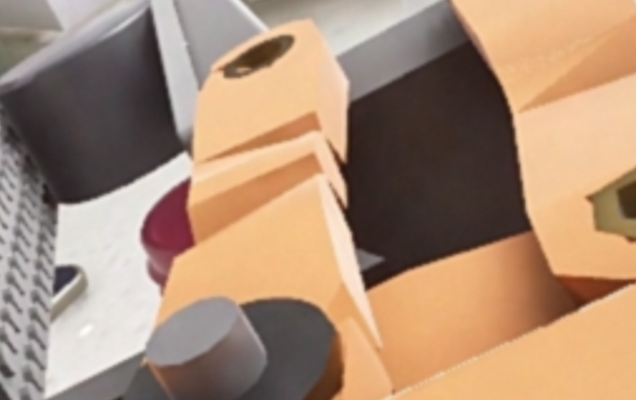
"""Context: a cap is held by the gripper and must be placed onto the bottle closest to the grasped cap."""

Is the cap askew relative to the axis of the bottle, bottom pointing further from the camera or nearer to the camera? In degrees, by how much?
10.5° nearer
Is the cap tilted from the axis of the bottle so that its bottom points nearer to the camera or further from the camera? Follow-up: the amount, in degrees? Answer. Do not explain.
10.5° nearer
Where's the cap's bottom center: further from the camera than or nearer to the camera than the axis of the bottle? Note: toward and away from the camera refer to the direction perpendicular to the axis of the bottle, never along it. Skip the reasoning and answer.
further
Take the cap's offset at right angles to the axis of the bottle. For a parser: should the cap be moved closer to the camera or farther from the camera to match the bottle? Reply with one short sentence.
It should be moved closer to the camera.
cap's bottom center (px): (138, 156)
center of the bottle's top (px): (210, 201)
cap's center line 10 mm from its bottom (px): (102, 94)
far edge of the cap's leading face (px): (130, 139)
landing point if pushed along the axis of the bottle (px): (164, 202)
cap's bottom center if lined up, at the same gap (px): (184, 153)
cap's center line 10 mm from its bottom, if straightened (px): (104, 96)
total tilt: 10.6°
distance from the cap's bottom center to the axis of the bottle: 8.8 mm
